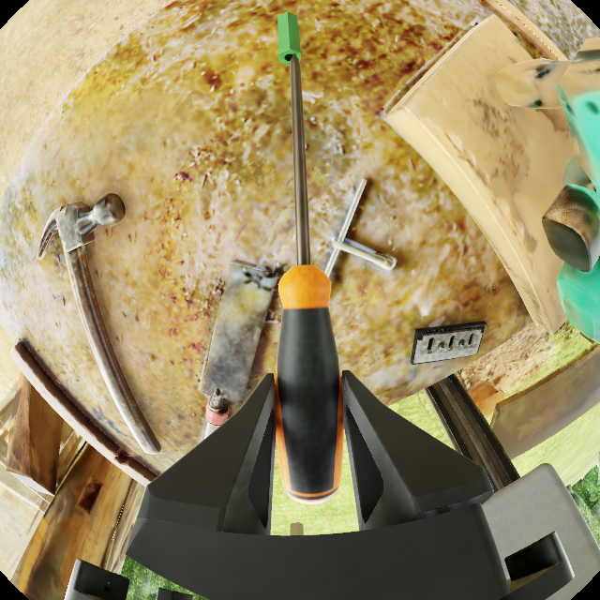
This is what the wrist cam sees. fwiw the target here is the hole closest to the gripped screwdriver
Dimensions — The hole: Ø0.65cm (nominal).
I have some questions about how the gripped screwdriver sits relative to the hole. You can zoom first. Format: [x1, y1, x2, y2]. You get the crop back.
[250, 0, 350, 100]
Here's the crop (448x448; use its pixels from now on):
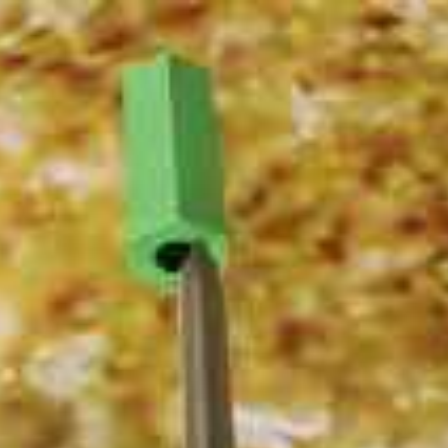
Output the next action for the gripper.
Move the gripped screwdriver 2.8 mm to the left and 4.0 mm further from the camera. Then push it straight in.
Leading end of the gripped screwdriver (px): [199, 240]
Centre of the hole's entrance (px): [178, 257]
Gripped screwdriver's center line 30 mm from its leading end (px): [206, 392]
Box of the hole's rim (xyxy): [153, 240, 202, 273]
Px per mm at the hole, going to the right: 7.8
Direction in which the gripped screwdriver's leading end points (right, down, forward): [-0.04, -1.00, -0.01]
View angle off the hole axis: 41 degrees
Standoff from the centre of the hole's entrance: 1.3 mm
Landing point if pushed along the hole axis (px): [198, 235]
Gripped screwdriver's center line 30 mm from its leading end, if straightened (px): [211, 393]
